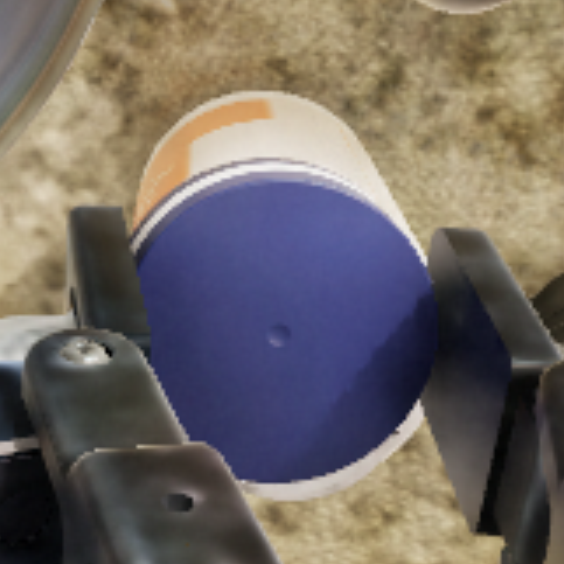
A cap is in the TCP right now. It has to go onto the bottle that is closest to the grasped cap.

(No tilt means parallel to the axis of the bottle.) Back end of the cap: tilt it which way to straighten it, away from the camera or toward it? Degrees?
Away from the camera, 4°
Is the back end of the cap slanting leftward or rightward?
It slants rightward.
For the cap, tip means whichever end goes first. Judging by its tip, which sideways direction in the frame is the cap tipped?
Left
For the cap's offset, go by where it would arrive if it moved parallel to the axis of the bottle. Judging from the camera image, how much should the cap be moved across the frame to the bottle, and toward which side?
1.7 mm toward the right
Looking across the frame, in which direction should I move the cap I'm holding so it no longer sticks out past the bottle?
To the right.
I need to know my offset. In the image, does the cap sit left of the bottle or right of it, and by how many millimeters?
Left of it, 1.7 mm
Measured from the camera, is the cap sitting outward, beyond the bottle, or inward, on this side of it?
Inward
